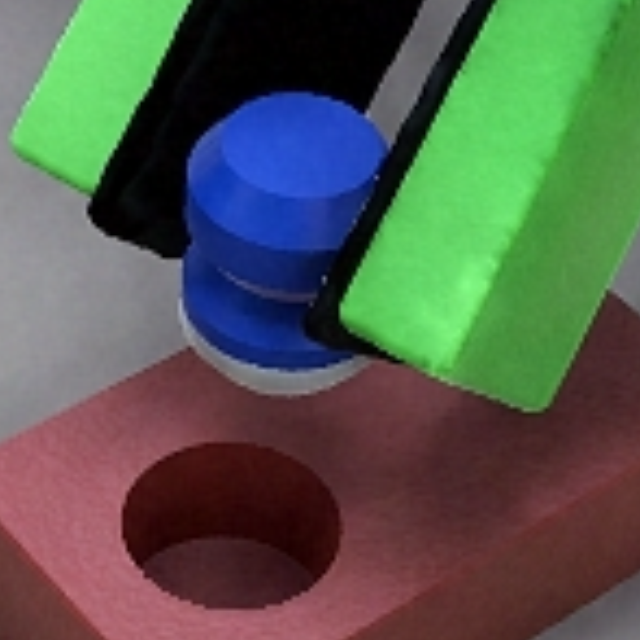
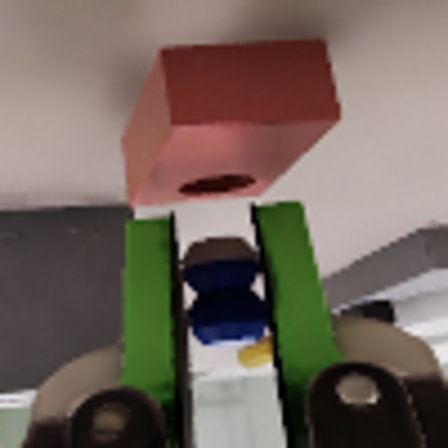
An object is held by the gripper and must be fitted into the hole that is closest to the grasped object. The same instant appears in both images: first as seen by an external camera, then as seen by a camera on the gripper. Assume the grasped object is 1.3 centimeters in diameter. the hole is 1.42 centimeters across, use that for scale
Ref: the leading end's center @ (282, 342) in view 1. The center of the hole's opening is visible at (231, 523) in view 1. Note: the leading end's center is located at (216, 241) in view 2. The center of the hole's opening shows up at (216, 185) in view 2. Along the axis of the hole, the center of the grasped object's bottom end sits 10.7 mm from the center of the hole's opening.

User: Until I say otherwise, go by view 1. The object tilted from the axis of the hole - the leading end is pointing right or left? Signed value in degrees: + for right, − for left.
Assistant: 0
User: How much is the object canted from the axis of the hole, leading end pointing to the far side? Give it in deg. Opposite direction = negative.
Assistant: 0
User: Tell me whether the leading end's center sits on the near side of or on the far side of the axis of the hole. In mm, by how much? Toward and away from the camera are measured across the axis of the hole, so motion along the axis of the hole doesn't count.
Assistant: 6 mm to the far side
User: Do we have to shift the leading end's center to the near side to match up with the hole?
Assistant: Yes
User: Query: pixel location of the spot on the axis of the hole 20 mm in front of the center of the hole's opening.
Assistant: (249, 296)
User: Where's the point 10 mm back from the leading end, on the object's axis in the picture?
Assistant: (293, 222)
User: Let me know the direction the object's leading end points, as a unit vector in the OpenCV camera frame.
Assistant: [-0.07, 0.70, 0.71]
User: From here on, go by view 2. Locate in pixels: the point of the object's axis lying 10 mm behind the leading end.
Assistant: (226, 303)
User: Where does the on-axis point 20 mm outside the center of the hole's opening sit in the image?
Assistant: (235, 302)
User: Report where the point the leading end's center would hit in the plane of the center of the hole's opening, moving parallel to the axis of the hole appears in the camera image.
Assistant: (207, 178)
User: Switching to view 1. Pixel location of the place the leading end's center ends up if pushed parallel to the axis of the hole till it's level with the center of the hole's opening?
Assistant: (271, 458)
